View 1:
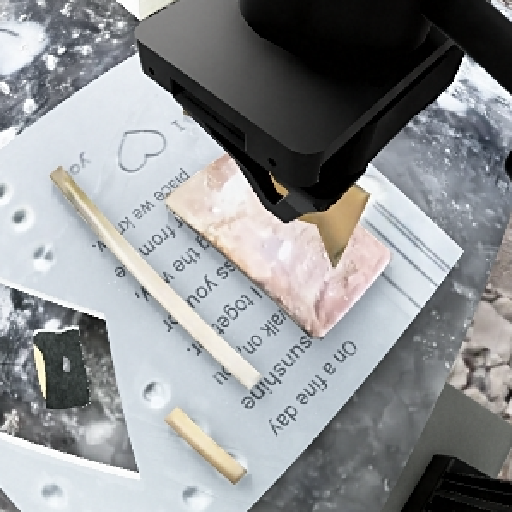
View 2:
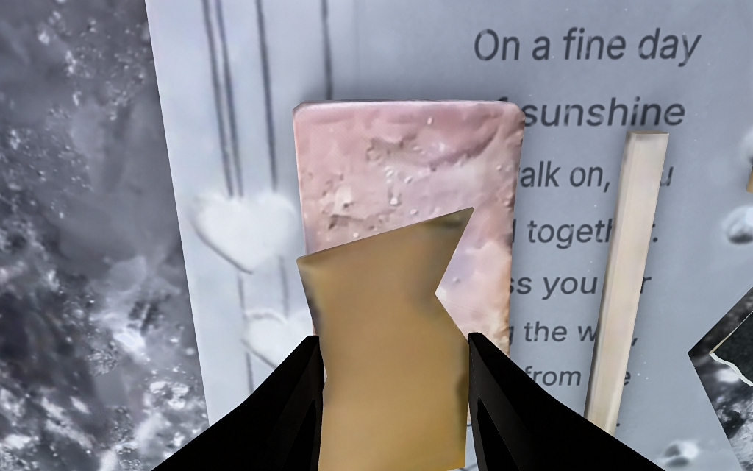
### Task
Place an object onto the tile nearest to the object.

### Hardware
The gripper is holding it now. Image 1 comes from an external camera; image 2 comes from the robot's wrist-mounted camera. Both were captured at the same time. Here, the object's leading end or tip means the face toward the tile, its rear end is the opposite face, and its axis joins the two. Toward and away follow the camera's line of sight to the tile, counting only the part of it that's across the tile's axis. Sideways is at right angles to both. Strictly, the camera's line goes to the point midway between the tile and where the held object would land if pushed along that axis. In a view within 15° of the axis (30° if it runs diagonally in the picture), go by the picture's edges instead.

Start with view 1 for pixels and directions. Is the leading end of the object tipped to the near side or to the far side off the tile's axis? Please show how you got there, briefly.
Leading end at (309, 183)
10 mm back along its center line: (317, 175)
If it were straight, that would be at (314, 173)
The difference has a component of 0.8 px to the near side
At about 1.91 px/mm, that's 0.8 / 1.91 = 0.4 mm
Its rear end leans asin(0.4 / 10) = 2° that way, so its leading end points to the far side
Answer: Far side

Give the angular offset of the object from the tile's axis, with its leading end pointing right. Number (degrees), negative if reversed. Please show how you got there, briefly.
Leading end at (309, 183)
10 mm back along its center line: (317, 175)
If it were straight, that would be at (314, 173)
The difference has a component of 3.4 px right
At about 2.24 px/mm, that's 3.4 / 2.24 = 1.5 mm
Its rear end leans asin(1.5 / 10) = 9° that way, so its leading end points left
Answer: -9

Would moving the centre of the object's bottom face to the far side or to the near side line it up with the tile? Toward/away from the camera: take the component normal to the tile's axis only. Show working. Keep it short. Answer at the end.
View 1: leading end at (309, 183), tile at (280, 228)
View 2: leading end at (379, 353), tile at (413, 282)
Let g be the gap along the axis, d the offset away from view 1's camera, and s the offset to the right in view 1
s ≈ 3.8 mm
In view 1 it looks 24.4 mm out along the axis: 0.4 g + 0.92 d - 0.02 s = 24.4
In view 2 it looks -10.3 mm across the axis (right is positive): -0.98 d - 0.21 s = -10.3
Solving: g = 38.9 mm, d = 9.7 mm
Answer: Near side

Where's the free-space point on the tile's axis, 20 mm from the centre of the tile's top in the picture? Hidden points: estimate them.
(287, 213)

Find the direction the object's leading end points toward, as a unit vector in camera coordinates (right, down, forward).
[-0.36, 0.29, 0.88]

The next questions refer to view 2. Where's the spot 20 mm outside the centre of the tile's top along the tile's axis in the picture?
(417, 314)

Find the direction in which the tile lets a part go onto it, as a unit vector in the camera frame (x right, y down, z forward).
[0.01, -0.34, 0.94]

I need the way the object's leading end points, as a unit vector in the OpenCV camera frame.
[0.02, -0.19, 0.98]

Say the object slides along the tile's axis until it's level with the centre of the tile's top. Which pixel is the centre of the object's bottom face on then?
(380, 282)

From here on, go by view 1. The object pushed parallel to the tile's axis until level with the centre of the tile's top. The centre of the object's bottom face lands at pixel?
(294, 216)
